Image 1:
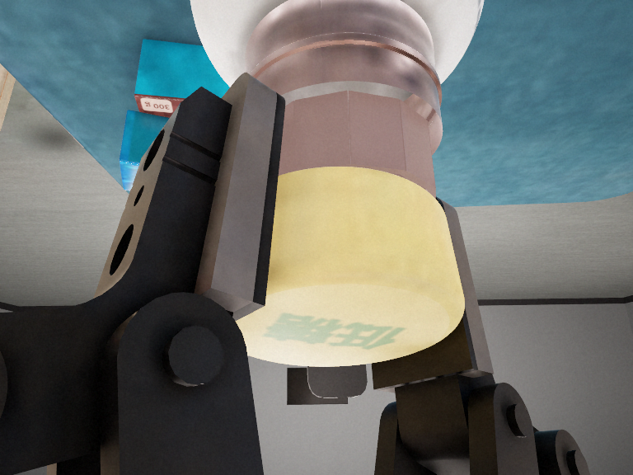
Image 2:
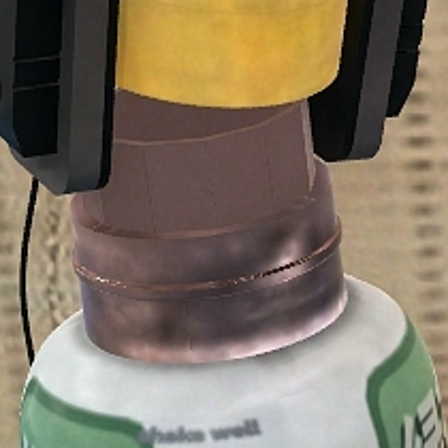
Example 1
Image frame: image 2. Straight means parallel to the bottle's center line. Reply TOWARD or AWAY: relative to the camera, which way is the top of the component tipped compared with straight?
TOWARD
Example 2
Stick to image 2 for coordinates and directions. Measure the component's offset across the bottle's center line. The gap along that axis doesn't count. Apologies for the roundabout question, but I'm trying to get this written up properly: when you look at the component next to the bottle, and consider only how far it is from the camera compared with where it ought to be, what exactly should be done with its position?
Move it closer to the camera
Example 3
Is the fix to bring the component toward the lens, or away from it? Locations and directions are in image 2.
Toward the lens, 2 mm.
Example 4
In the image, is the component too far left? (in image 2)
No
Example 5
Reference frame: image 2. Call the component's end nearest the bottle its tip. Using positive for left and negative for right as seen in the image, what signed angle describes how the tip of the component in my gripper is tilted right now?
13°
